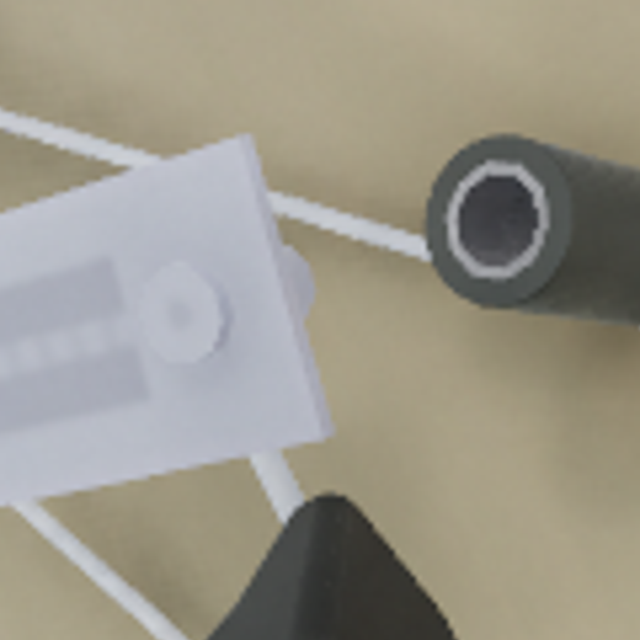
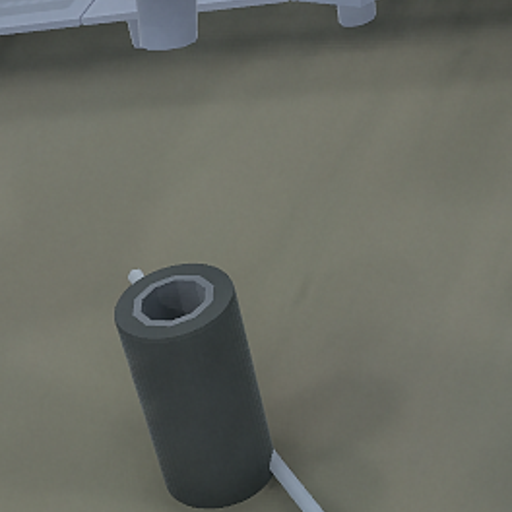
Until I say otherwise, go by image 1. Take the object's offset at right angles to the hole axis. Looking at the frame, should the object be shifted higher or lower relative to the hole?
Higher
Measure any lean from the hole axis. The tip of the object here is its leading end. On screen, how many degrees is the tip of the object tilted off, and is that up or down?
13°, up
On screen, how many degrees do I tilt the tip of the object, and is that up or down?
13°, down
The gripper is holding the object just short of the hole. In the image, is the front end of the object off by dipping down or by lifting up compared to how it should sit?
up
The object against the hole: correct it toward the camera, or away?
away
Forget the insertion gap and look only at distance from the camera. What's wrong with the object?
Too close to the camera.
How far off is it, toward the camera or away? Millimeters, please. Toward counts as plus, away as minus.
+1.3 mm
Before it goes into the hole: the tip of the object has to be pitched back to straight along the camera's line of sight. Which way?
Toward the lens
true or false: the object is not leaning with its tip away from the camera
false
